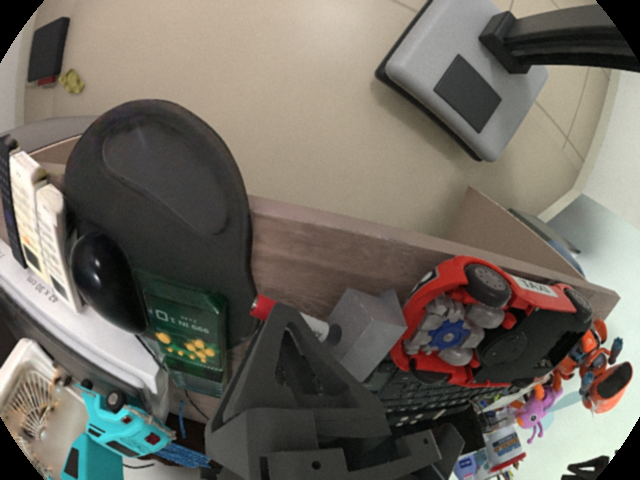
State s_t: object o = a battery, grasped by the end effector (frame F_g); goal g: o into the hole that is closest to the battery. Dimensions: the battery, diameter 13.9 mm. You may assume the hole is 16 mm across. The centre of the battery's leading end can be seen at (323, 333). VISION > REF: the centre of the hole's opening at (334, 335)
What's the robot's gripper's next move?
Tilt the battery's tail end 8° toward the bottom of the picture and 7° toward the viewer, pivoting on its leading end. Then push it straight in.

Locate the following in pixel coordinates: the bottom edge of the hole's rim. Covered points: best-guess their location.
(331, 346)

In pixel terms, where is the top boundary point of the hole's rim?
(336, 323)

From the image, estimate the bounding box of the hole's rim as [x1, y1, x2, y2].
[326, 323, 341, 346]

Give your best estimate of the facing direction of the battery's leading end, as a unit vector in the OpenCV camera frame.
[0.83, 0.47, 0.30]

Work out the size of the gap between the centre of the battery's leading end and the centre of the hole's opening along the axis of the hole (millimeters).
9.2 mm

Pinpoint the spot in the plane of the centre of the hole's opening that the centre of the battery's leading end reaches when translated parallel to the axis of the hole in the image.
(334, 335)

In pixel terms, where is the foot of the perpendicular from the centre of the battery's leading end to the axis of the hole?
(323, 332)

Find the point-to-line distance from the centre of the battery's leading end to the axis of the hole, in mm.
0.3 mm
